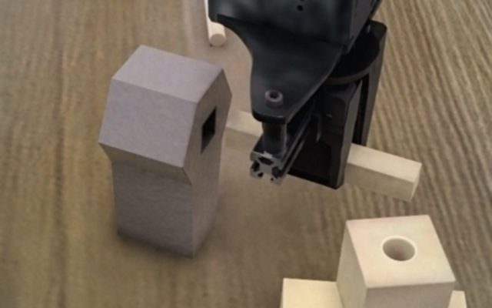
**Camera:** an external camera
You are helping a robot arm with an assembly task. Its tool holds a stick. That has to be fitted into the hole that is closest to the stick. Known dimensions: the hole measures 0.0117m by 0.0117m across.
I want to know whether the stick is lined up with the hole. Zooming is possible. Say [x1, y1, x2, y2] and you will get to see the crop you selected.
[190, 60, 290, 160]
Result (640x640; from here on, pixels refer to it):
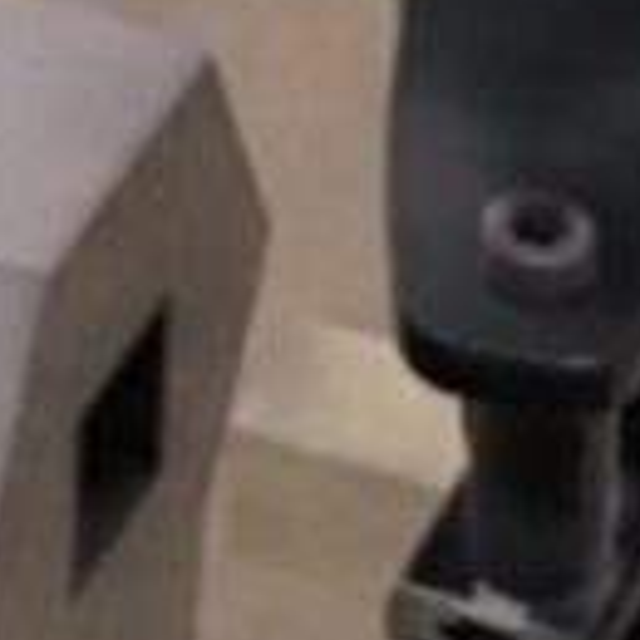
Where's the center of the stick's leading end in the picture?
[261, 433]
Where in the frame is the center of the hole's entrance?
[120, 445]
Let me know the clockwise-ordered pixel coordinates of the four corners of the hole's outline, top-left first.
[164, 306], [157, 467], [77, 585], [82, 422]
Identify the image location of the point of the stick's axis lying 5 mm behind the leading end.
[343, 457]
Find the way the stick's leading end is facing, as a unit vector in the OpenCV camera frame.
[-0.92, -0.28, 0.27]
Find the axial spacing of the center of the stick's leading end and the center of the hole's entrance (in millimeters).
8.0
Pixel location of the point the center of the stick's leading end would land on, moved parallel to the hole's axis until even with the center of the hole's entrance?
[130, 395]
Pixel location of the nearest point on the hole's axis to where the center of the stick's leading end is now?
[251, 483]
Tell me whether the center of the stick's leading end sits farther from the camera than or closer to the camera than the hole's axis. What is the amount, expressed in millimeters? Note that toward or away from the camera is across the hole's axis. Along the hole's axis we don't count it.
0.9 mm closer
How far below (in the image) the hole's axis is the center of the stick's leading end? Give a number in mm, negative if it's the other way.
-2.9
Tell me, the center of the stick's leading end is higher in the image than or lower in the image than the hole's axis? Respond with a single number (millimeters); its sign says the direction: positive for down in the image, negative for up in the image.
-2.9
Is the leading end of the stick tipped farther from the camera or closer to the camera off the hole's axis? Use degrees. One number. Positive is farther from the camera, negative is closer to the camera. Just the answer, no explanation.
1.4
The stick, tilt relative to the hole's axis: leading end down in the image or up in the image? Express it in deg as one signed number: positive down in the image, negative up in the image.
-0.4
